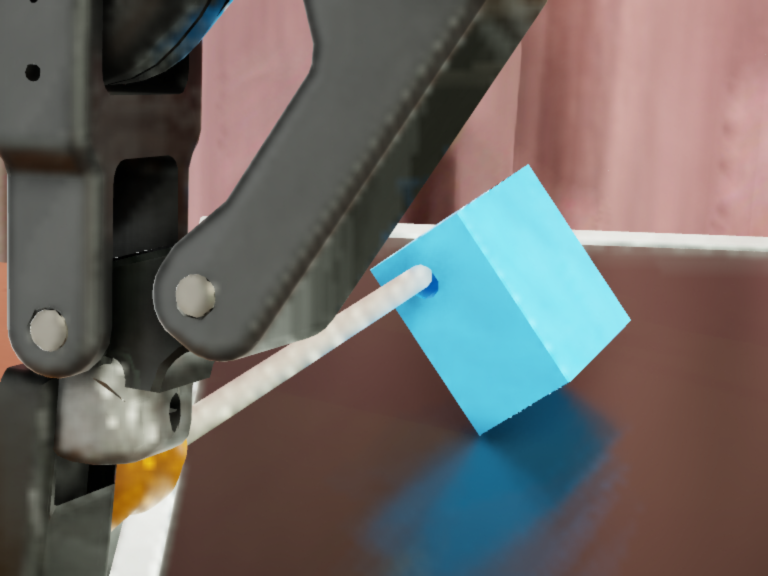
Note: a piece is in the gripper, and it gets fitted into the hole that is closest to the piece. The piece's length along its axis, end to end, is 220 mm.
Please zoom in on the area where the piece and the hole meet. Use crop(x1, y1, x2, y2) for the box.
crop(380, 210, 480, 310)
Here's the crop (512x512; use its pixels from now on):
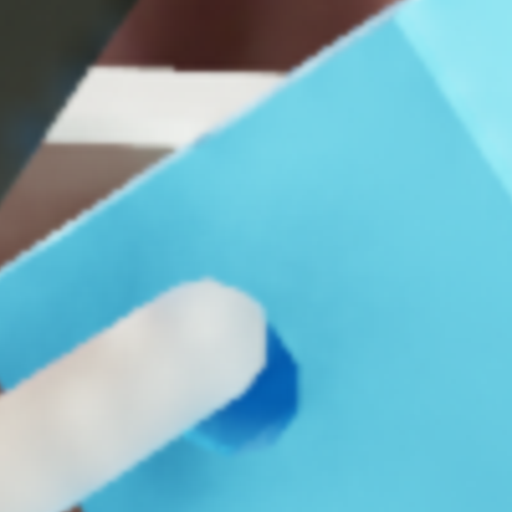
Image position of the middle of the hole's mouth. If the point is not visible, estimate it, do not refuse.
(229, 383)
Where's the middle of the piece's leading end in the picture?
(262, 305)
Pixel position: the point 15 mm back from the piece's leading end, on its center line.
(124, 394)
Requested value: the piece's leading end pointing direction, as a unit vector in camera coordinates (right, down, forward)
[0.36, -0.23, 0.90]
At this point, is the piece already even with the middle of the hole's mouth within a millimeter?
Yes
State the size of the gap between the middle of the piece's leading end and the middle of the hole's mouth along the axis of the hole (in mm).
0
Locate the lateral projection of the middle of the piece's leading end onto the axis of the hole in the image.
(227, 384)
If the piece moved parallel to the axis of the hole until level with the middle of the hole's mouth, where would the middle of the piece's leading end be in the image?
(263, 304)
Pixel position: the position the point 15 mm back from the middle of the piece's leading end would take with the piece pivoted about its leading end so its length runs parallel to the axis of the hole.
(127, 403)
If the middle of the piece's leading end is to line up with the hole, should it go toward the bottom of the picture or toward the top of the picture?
Down
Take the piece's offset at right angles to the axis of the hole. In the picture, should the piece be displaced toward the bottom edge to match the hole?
Yes
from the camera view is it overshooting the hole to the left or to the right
to the right
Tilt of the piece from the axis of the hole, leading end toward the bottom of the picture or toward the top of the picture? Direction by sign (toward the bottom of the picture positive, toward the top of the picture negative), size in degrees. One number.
1
